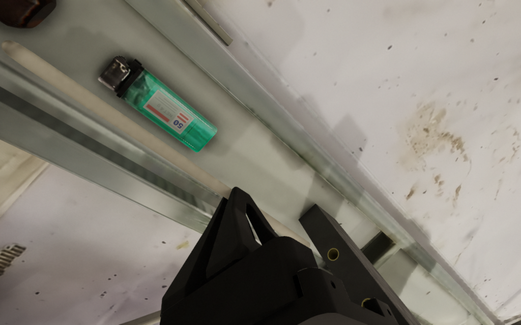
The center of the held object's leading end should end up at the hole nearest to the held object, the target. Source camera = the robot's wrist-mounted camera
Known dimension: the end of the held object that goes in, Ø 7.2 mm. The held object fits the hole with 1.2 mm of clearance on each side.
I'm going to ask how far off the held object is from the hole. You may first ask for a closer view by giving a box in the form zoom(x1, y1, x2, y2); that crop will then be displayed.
zoom(280, 200, 380, 300)
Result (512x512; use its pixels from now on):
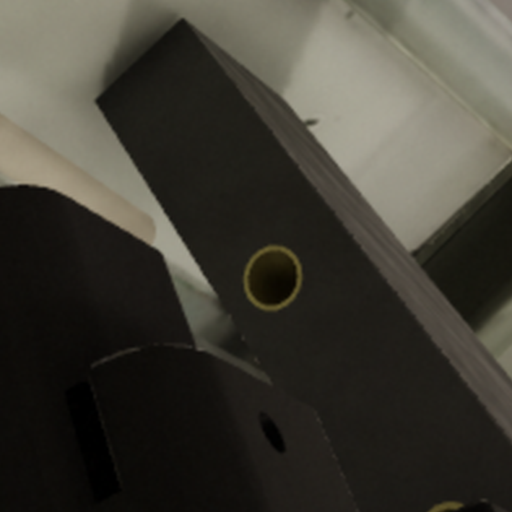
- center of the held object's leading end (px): (139, 235)
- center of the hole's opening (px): (272, 277)
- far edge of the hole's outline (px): (251, 264)
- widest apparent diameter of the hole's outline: 56 px
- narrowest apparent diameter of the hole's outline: 49 px
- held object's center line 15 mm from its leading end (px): (85, 199)
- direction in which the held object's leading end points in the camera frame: [0.67, 0.55, 0.50]
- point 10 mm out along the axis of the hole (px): (242, 257)
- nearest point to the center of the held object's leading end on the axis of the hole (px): (172, 211)
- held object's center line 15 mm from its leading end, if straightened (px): (85, 201)
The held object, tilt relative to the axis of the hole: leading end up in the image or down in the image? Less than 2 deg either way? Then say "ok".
ok
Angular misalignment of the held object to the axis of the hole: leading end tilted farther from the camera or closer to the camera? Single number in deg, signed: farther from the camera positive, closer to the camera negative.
-2
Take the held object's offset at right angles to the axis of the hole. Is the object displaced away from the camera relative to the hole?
Yes
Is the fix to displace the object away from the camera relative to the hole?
No
